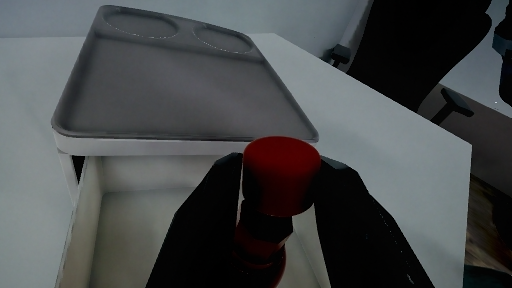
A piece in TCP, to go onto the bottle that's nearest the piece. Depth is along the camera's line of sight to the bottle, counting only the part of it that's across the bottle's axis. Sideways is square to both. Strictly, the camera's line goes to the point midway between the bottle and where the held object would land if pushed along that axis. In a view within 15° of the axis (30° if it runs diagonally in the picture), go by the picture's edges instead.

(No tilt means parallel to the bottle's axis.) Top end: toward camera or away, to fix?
toward
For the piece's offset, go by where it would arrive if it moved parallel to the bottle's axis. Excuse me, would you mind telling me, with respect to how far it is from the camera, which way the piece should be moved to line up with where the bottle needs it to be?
Nearer the camera
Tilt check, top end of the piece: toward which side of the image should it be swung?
Right
